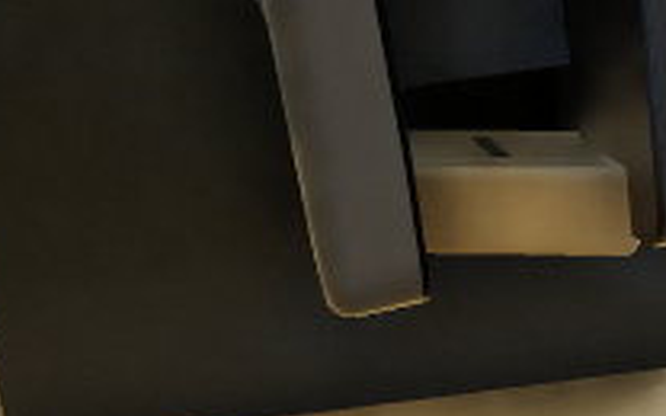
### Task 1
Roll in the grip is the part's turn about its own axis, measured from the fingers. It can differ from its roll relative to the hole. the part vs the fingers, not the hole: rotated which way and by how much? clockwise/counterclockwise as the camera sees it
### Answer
clockwise, 13.8°
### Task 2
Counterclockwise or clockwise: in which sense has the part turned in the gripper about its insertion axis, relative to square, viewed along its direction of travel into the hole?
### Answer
Clockwise
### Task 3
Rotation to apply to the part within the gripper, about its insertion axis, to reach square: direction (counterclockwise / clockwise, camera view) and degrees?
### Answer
counterclockwise, 13.8°
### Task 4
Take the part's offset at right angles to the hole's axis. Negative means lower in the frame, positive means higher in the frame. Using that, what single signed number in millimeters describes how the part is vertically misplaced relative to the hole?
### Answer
-2.4 mm
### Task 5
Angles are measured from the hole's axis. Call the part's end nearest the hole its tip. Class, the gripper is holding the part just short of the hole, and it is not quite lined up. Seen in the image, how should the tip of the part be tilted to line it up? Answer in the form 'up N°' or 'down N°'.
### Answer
up 3.7°
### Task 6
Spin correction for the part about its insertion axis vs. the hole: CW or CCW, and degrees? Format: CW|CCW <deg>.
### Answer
CCW 8.2
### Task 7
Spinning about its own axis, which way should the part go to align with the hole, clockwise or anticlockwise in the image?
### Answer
It should go anticlockwise.
